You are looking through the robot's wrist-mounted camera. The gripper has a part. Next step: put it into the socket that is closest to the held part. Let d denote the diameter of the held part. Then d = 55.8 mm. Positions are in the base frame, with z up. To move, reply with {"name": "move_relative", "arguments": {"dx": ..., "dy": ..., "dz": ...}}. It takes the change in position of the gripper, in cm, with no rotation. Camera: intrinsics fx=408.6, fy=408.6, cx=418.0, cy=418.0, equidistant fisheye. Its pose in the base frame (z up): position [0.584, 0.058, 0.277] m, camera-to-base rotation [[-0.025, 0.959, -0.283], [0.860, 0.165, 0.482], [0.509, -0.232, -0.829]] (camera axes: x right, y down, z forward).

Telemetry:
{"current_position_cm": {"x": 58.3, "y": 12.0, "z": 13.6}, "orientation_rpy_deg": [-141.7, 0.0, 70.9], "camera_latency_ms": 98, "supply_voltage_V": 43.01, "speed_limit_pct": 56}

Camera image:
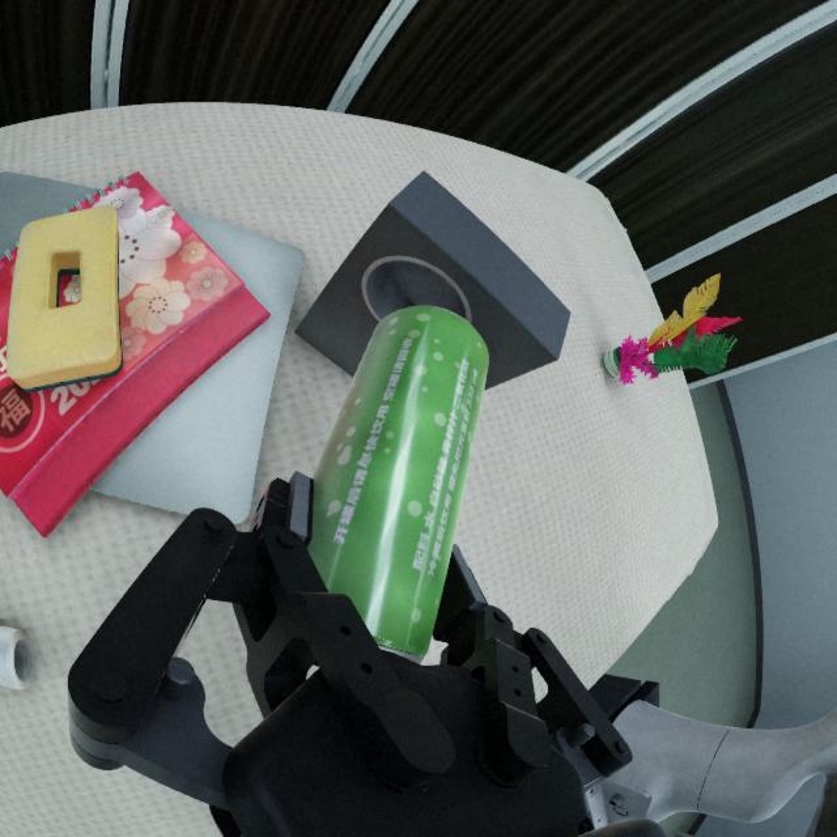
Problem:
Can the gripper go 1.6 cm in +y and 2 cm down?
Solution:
{"name": "move_relative", "arguments": {"dx": 0.0, "dy": 1.6, "dz": -2.0}}
